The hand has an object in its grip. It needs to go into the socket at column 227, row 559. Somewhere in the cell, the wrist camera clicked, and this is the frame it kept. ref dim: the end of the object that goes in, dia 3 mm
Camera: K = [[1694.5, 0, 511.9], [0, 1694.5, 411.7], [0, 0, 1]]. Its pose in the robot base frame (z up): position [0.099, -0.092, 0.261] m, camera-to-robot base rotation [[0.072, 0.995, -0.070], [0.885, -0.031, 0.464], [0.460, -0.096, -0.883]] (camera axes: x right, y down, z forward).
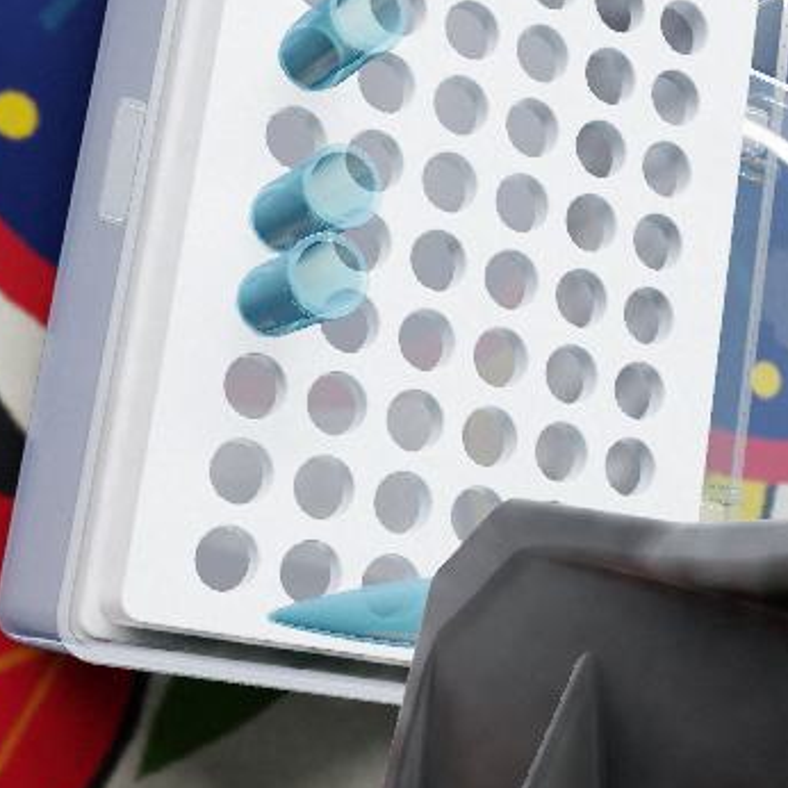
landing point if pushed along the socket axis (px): (263, 616)
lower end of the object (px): (272, 616)
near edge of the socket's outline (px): (195, 559)
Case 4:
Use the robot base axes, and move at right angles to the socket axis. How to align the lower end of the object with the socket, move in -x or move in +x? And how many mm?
7.0 mm -x
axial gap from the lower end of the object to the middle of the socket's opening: 3.4 mm
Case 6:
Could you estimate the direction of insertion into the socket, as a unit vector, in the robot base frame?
[0.00, 0.00, -1.00]
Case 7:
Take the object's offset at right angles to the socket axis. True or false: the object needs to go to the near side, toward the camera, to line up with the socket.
True
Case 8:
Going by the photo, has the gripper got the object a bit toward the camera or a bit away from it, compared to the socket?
A bit away from the camera, 4.3 mm.
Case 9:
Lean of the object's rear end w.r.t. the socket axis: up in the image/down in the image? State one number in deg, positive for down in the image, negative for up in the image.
-1
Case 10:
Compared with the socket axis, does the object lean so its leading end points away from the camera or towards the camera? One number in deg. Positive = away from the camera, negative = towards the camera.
-1
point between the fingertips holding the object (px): (528, 560)
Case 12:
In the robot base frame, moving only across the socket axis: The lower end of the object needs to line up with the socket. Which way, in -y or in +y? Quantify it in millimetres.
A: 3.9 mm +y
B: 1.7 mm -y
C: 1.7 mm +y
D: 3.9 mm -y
D
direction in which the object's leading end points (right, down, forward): [-0.47, 0.11, 0.88]
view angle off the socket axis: 18°
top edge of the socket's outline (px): (228, 525)
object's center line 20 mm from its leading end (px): (337, 615)
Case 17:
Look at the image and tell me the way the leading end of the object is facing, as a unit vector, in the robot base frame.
[0.02, -0.01, -1.00]
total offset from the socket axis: 8.0 mm
